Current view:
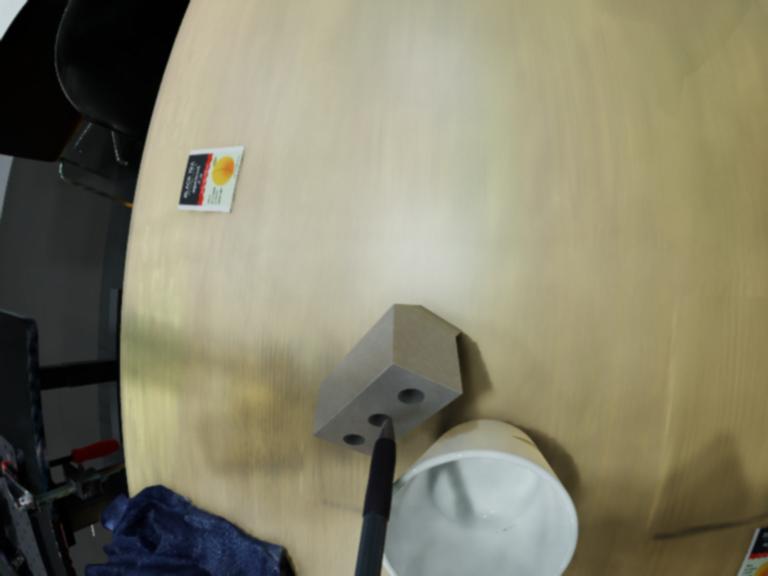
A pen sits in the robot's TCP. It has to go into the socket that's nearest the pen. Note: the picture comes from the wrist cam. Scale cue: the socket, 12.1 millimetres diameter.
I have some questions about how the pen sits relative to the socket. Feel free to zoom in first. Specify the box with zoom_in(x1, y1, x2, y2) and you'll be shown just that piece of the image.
zoom_in(340, 400, 440, 500)
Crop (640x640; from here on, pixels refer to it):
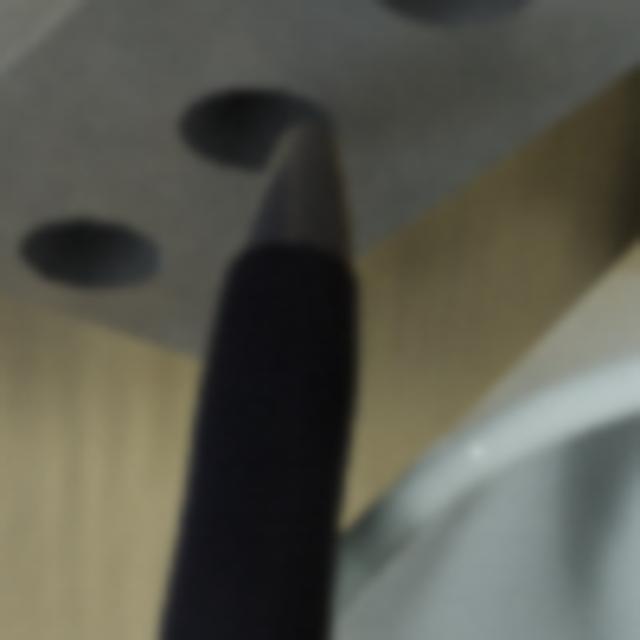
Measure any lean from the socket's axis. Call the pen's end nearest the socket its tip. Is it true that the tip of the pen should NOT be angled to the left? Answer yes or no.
no
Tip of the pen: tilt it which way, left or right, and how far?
5° to the left
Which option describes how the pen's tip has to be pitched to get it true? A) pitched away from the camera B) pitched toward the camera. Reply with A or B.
B
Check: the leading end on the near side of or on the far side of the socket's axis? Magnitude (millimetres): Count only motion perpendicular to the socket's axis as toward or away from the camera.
1.4 mm to the near side
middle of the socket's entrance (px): (258, 131)
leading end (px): (311, 137)
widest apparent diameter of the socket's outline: 158 px
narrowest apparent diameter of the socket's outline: 82 px
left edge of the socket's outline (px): (178, 127)
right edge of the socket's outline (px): (337, 133)
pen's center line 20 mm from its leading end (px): (282, 348)
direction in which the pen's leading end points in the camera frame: [0.11, -0.51, 0.86]
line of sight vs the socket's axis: 58°
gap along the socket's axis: 1.3 mm
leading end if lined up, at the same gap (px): (257, 144)
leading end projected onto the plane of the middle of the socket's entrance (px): (312, 123)
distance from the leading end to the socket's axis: 4.3 mm
